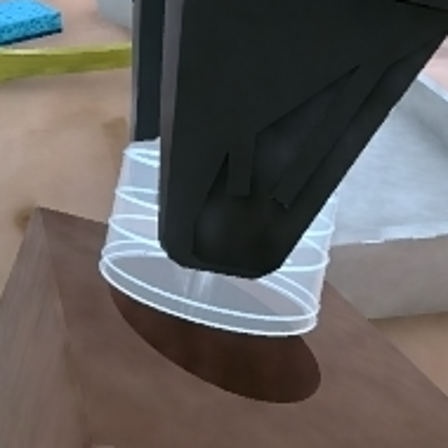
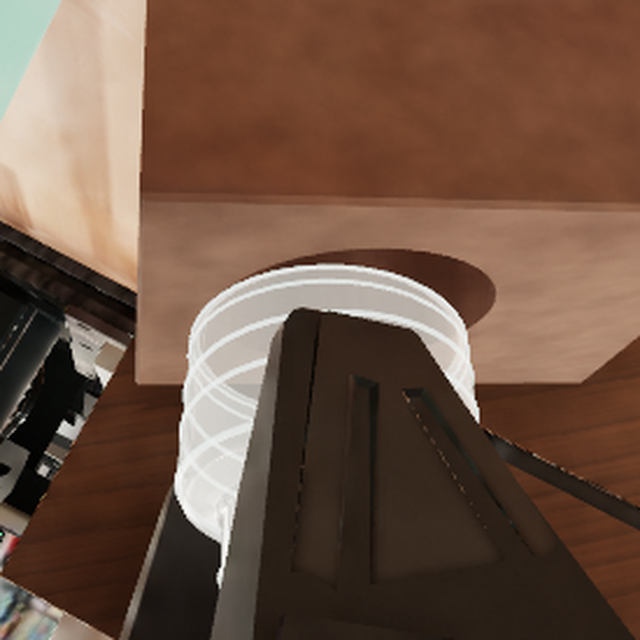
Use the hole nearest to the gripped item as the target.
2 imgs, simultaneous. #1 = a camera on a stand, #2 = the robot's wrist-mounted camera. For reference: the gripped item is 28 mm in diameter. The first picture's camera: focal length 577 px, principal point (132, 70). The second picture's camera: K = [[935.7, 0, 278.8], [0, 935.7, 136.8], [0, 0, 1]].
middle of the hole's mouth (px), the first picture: (212, 318)
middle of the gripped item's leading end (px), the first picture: (204, 288)
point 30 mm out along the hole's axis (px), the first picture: (302, 108)
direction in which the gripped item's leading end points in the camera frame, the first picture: [-0.21, 0.98, -0.07]
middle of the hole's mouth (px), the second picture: (353, 310)
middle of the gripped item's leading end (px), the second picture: (328, 348)
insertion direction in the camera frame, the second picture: [-0.05, -0.84, 0.54]
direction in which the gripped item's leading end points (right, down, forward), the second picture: [0.03, -0.70, 0.71]
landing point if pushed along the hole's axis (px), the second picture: (325, 311)
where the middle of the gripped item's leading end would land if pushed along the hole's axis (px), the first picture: (193, 315)
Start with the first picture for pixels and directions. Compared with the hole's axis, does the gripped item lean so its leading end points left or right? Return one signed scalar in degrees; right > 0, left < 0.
12
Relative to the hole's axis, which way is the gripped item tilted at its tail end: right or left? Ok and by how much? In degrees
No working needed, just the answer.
left, 12°
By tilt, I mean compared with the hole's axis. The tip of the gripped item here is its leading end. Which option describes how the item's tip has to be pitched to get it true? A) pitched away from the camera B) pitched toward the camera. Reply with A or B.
A
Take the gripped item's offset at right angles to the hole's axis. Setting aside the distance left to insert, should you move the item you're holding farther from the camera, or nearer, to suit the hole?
Farther
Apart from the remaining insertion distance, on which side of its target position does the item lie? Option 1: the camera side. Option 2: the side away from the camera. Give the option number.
1
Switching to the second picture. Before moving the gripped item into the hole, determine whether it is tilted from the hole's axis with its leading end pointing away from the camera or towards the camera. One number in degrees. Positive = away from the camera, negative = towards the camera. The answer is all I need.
13
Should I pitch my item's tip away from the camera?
No.
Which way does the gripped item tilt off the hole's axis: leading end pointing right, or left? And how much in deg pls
right, 3°
